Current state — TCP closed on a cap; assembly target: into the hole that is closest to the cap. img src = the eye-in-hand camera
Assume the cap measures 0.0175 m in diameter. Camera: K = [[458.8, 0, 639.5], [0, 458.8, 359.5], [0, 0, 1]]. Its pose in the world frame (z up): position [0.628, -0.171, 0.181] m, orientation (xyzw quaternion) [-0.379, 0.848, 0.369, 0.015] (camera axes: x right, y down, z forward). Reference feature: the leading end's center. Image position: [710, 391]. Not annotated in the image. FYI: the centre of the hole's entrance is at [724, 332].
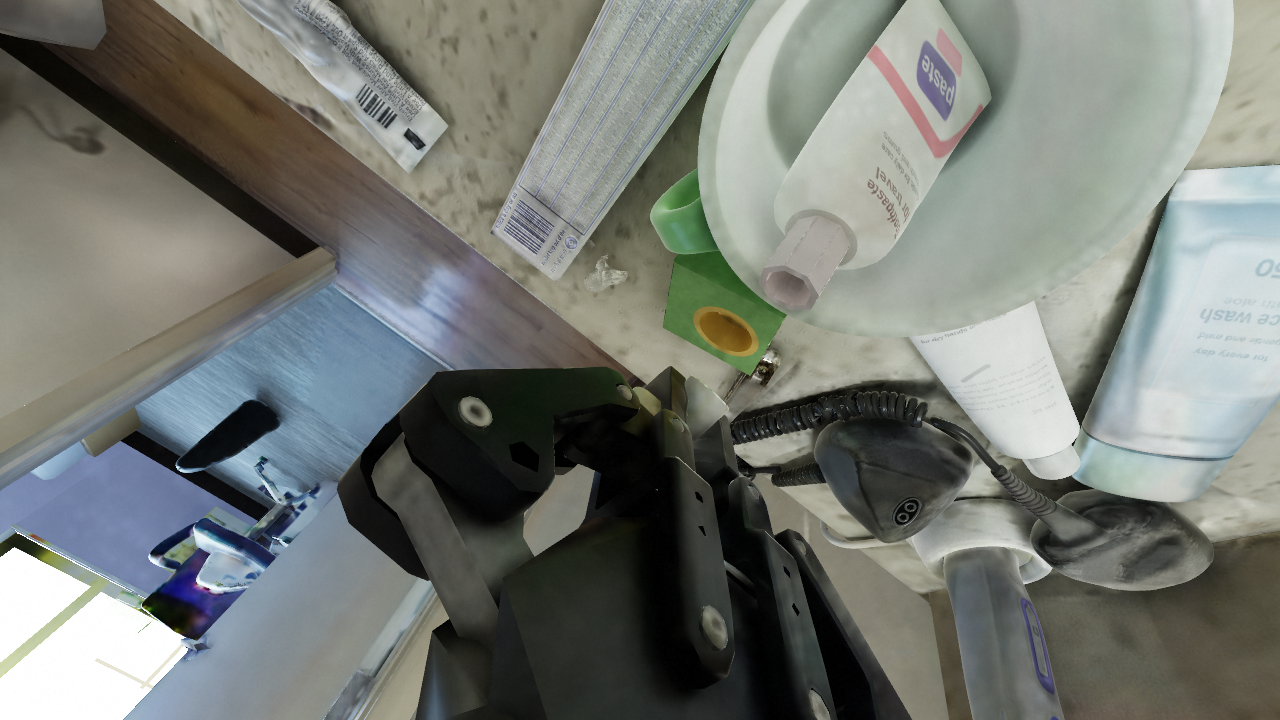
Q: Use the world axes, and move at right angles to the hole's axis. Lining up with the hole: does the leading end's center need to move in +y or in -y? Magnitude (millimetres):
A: +y, 3.0 mm
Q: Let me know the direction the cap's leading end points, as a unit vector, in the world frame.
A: [-0.02, -0.72, -0.69]
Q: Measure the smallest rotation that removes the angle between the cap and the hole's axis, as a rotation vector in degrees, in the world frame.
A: [23, -1, 0]
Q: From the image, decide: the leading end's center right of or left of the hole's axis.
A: right
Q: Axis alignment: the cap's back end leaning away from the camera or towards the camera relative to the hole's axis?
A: away
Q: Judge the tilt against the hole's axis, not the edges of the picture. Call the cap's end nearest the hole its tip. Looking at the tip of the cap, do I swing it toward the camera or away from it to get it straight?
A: Away
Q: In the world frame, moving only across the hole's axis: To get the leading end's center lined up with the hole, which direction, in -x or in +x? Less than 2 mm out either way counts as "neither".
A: +x
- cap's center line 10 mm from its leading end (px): [690, 413]
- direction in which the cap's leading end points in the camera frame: [0.68, -0.73, 0.05]
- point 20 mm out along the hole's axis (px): [699, 373]
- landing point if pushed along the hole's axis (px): [741, 340]
